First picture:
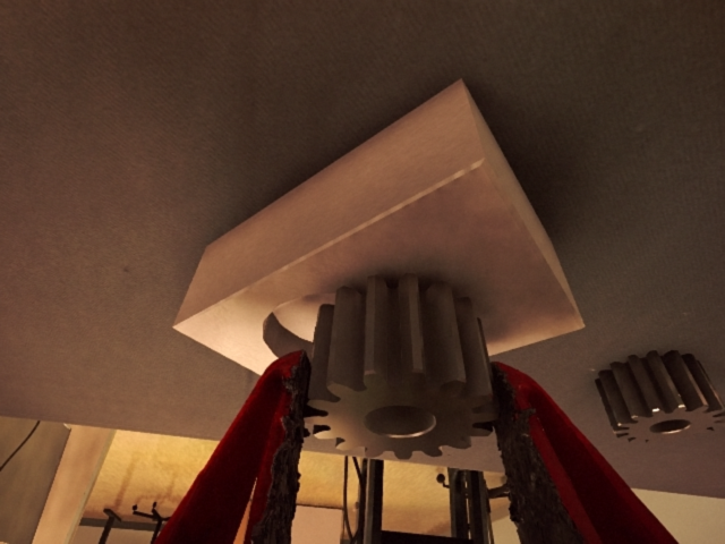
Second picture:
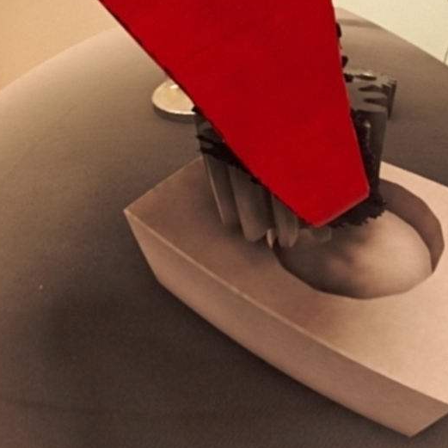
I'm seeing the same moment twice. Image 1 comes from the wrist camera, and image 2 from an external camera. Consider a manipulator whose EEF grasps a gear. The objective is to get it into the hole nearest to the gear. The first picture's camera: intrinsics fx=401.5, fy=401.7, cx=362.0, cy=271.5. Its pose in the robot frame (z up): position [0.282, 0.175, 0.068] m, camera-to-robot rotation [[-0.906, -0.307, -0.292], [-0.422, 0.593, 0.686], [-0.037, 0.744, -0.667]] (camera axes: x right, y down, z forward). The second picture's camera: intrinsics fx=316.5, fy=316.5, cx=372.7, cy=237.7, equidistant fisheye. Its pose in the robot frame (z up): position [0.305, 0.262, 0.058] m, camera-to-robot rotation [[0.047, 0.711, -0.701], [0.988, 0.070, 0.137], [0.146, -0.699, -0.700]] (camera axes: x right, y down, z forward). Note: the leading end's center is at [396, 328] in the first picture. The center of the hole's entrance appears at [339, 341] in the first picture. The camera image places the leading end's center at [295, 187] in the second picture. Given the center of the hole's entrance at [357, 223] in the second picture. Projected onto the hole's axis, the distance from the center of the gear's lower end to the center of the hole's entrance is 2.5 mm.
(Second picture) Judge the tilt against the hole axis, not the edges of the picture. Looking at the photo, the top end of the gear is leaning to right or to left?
left

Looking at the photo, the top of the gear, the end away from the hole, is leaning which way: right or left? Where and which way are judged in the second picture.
left

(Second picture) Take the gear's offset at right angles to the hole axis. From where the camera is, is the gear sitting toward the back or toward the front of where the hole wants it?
back

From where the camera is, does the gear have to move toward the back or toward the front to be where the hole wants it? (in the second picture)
front
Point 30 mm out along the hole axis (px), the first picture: [330, 450]
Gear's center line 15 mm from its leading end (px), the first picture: [398, 380]
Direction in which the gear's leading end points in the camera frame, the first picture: [0.04, -0.71, 0.71]
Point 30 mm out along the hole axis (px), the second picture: [376, 107]
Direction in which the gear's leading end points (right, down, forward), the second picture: [-0.10, 0.69, 0.72]
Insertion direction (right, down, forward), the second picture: [-0.15, 0.70, 0.70]
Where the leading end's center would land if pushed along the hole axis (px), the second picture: [295, 194]
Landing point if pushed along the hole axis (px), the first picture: [396, 321]

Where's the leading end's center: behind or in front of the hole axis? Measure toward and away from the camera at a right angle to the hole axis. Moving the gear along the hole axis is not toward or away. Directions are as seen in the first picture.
In front

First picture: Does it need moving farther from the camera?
Yes.

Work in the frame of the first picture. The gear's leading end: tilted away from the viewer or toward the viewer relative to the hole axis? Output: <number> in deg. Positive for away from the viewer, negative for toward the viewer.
3

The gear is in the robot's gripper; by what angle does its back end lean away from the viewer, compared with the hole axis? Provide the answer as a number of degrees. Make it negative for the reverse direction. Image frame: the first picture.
-3
